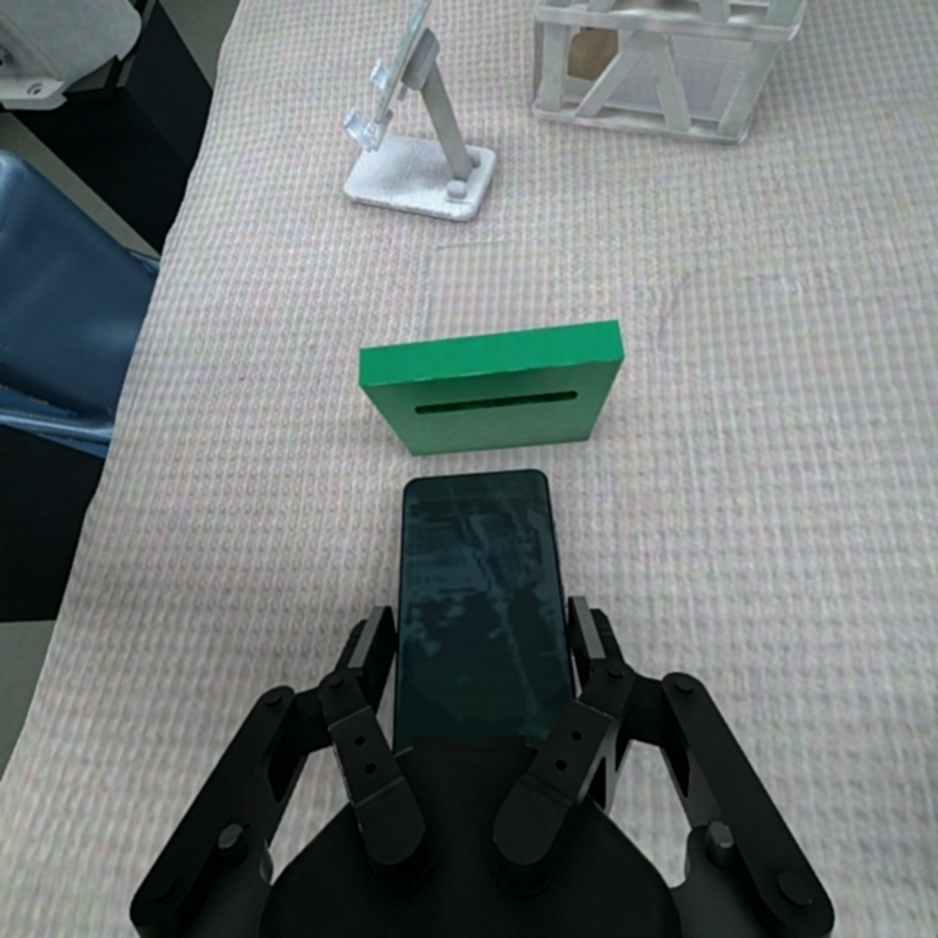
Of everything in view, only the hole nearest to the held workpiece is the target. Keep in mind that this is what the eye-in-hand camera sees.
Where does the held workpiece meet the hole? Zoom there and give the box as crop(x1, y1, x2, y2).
crop(230, 330, 680, 780)
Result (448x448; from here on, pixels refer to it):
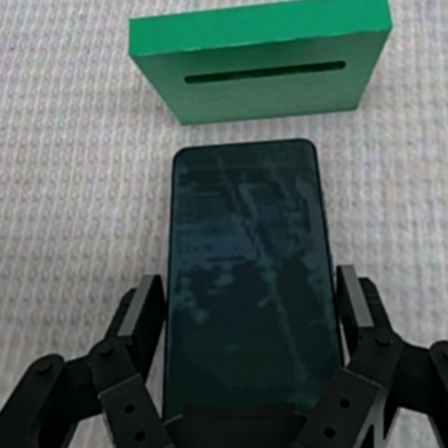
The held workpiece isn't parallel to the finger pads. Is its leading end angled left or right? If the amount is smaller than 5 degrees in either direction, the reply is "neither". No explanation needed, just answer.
neither
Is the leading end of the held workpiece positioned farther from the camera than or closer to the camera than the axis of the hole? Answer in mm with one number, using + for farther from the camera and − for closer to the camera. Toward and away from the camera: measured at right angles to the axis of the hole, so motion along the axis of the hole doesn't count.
+30.7
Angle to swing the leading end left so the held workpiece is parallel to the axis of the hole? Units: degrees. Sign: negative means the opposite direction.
+1
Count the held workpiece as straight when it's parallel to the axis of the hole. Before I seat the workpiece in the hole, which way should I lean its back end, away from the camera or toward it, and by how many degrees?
Away from the camera, by 10 degrees.
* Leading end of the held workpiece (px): (243, 143)
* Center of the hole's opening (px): (263, 72)
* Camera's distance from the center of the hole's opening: 20.1 cm
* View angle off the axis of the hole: 64 degrees
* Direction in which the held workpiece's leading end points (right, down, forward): [-0.03, -0.89, 0.46]
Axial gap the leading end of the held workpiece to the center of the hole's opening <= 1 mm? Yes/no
No
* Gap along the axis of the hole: 24.7 mm
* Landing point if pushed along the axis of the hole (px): (241, 99)
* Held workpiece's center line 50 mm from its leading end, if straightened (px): (249, 241)
